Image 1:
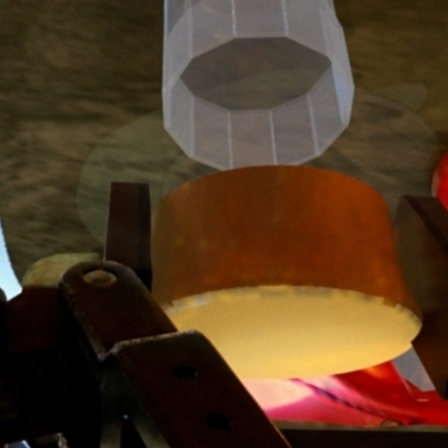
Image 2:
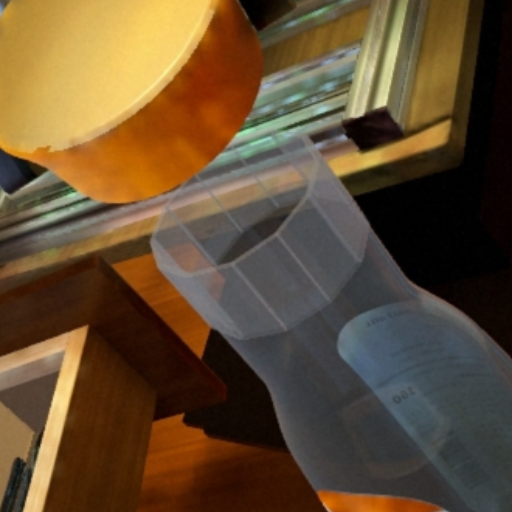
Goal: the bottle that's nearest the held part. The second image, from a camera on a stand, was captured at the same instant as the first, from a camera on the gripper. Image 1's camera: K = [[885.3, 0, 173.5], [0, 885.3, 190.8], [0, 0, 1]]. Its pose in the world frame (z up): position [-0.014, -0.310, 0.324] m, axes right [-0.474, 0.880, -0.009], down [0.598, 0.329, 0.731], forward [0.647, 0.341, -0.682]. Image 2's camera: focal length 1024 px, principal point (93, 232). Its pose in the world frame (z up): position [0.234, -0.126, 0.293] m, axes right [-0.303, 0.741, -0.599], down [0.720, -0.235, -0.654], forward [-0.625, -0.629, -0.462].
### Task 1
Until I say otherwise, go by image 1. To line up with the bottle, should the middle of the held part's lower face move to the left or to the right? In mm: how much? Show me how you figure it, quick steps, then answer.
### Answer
Leading end at (269, 222), bottle at (257, 107)
Gap along the axis ≈ 29.4 mm
Pushed straight on, it lands at (260, 118)
Its miss has a component of 1.8 px to the right
Scale that way ≈ 4.71 px/mm
Offset = 1.8 / 4.71 = 0.4 mm
=> Left, 0.4 mm

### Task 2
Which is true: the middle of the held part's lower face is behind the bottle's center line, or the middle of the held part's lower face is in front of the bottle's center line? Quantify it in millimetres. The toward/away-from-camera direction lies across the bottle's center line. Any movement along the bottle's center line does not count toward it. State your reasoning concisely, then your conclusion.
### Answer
Image 1: leading end at (269, 222), bottle at (257, 107)
Image 2: leading end at (156, 102), bottle at (231, 199)
Let g be the gap along the axis, d the offset away from image 1's camera, and s the offset to the right in image 1
s ≈ 0.4 mm
In image 1 it looks 22.1 mm out along the axis: 0.67 g + 0.75 d = 22.1
In image 2 it looks 23.3 mm out along the axis: 0.86 g - 0.52 d - 0.01 s = 23.3
Solving: g = 29.2 mm, d = 3.4 mm
=> Behind, 3.4 mm

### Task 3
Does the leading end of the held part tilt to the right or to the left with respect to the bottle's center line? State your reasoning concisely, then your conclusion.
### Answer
Leading end at (269, 222)
20 mm back along its center line: (273, 321)
If it were straight, that would be at (276, 307)
The difference has a component of 4.2 px to the left
At about 5.61 px/mm, that's 4.2 / 5.61 = 0.7 mm
Its tail end leans asin(0.7 / 20) = 2° that way, so its leading end points to the right
=> Right

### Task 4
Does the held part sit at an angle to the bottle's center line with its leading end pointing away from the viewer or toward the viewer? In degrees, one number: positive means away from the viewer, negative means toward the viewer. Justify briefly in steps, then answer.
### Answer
If it were straight, the held part would be seen about 49° from end-on
It's seen about 64° from end-on
Its tail end leans 64 - 49 = 15° away from the viewer, so its leading end points toward the viewer
=> -15
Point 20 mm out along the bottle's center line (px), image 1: (263, 174)
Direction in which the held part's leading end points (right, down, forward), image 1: [0.01, -0.88, 0.47]
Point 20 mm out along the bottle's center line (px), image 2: (177, 131)
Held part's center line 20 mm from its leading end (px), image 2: (97, 37)
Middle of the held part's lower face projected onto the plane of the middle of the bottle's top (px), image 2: (238, 205)

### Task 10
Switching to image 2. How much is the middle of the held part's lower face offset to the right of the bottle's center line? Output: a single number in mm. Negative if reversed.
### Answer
0.3

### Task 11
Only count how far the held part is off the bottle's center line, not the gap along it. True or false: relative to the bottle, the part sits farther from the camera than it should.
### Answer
False

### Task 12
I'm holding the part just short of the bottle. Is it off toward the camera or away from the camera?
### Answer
It's off toward the camera.
